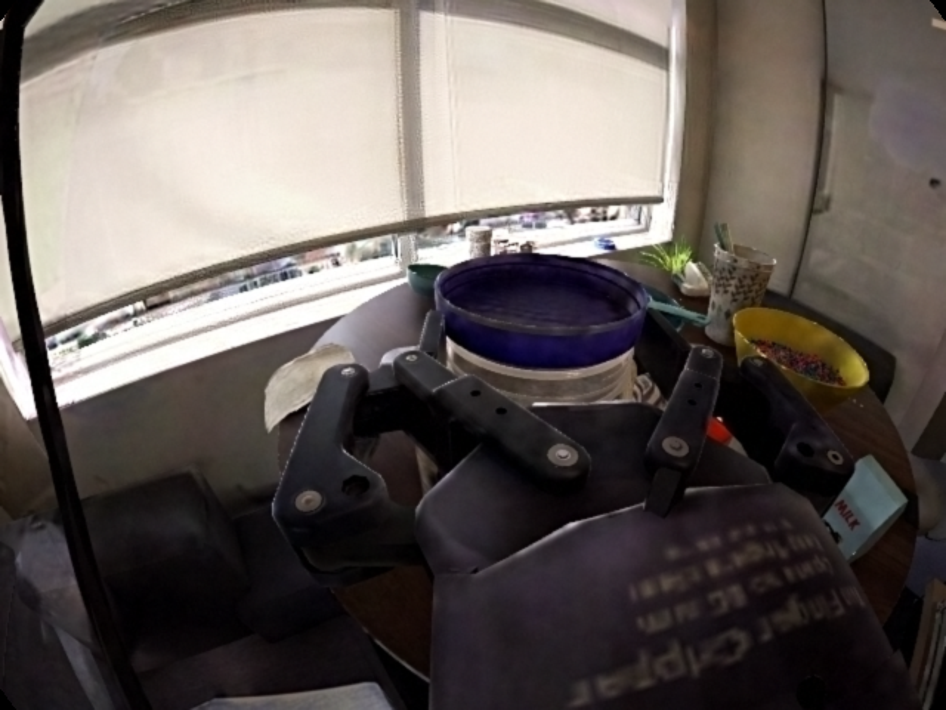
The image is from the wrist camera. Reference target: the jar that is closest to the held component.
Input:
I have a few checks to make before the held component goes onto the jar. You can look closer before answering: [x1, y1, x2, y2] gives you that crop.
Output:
[380, 230, 740, 590]
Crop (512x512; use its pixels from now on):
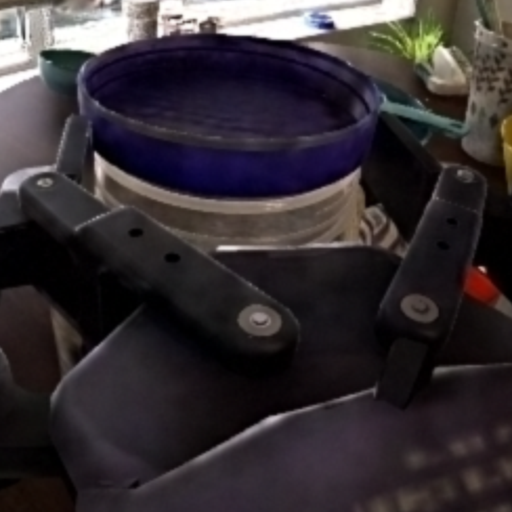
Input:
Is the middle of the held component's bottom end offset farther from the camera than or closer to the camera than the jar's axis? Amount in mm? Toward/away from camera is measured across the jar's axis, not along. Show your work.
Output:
Bottom at (226, 122), jar at (226, 128)
Gap along the axis ≈ 4.3 mm
Pushed straight on, it lands at (225, 135)
Its miss has a component of 7.2 px closer to the camera
Scale that way ≈ 1.37 px/mm
Offset = 7.2 / 1.37 = 5.3 mm
So: 5.3 mm closer
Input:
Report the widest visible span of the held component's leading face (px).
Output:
288
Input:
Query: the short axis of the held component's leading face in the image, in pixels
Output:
124
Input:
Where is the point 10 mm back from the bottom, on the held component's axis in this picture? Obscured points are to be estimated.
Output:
(228, 93)
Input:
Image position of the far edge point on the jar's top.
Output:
(229, 78)
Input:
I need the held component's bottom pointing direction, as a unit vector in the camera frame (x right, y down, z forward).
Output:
[0.01, 0.86, 0.50]
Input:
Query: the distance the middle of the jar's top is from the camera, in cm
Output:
18.6 cm
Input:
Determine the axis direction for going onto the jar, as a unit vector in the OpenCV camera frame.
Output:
[0.01, 0.85, 0.52]
